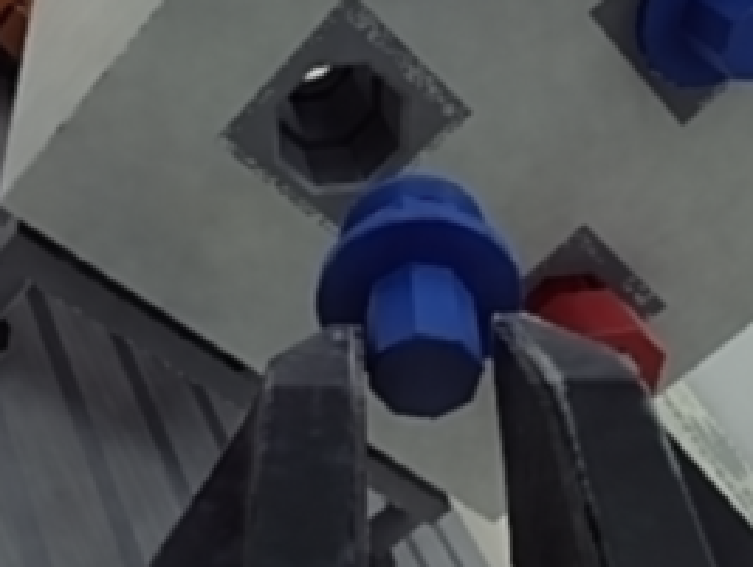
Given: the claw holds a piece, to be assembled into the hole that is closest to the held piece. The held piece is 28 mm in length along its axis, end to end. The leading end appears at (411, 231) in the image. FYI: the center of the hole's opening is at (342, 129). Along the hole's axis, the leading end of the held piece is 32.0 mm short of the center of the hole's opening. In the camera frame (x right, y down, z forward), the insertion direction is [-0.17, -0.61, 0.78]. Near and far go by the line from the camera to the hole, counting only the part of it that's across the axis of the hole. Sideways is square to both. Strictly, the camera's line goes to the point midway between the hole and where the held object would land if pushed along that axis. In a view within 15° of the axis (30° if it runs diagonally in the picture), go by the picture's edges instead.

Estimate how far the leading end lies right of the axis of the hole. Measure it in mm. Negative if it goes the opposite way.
+2

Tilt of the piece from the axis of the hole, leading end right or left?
right

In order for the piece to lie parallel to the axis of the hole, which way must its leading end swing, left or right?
left

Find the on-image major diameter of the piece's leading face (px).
139 px

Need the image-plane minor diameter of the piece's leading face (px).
118 px

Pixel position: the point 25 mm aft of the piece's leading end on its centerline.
(424, 360)

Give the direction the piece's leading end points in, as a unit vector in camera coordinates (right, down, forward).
[0.02, -0.64, 0.77]

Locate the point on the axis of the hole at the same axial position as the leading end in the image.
(392, 236)

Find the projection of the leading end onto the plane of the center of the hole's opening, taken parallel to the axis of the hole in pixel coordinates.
(358, 125)
